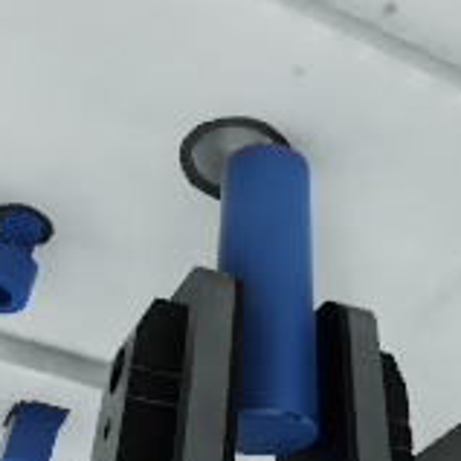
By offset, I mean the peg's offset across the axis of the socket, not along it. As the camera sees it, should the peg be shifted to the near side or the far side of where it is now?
the far side
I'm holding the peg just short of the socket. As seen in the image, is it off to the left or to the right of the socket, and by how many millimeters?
To the right, 5.7 mm
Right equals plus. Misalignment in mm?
5.7 mm
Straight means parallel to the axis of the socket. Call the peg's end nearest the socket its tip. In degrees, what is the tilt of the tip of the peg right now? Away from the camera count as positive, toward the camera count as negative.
-5°
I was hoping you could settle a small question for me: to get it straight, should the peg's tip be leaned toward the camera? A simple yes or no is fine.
No
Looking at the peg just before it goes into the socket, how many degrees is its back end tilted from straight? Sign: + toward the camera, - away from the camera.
-5°
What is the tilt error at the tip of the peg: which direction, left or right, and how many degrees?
Left, 3°
